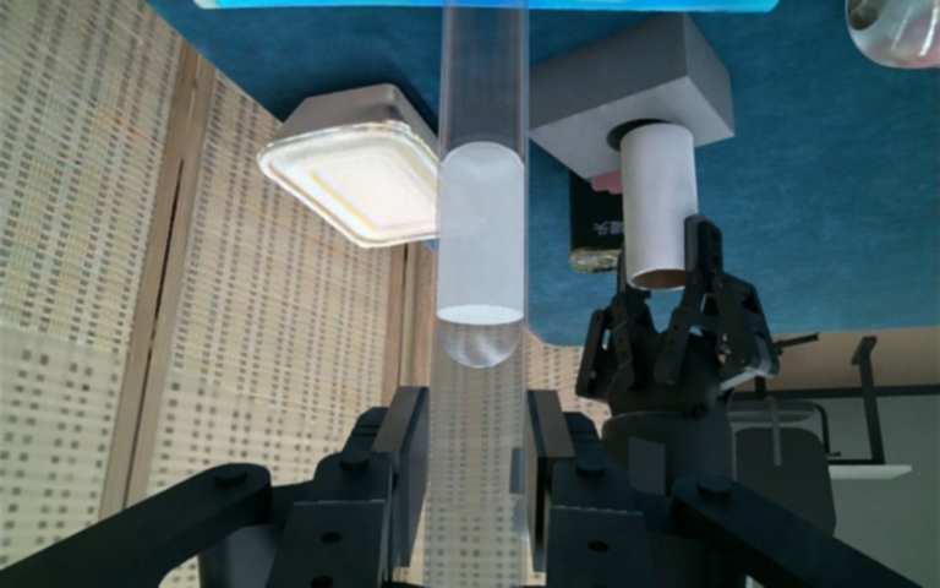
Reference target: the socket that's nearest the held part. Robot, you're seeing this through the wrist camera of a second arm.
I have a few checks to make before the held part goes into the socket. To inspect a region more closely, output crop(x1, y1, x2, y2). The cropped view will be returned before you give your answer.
crop(550, 60, 840, 350)
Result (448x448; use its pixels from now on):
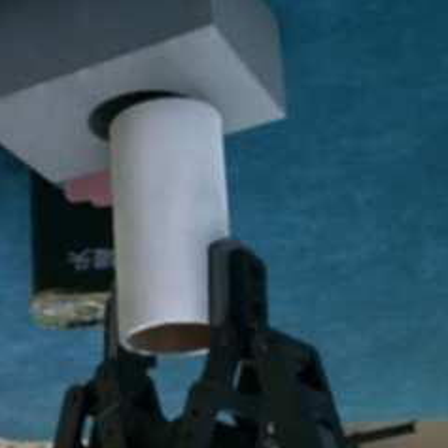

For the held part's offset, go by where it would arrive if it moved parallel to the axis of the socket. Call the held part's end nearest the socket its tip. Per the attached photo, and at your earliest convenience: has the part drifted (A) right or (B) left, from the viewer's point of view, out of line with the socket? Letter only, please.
A

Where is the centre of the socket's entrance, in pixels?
(143, 118)

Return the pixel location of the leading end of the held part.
(164, 125)

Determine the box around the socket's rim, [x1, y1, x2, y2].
[87, 89, 200, 145]

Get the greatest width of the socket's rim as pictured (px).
113

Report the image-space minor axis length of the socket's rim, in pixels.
54

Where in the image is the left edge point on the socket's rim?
(87, 124)

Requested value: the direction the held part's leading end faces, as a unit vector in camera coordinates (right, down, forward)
[0.02, -0.95, 0.30]

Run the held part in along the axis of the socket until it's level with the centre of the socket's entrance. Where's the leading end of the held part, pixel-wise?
(164, 122)

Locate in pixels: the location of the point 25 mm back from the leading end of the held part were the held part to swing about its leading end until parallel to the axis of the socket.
(167, 178)
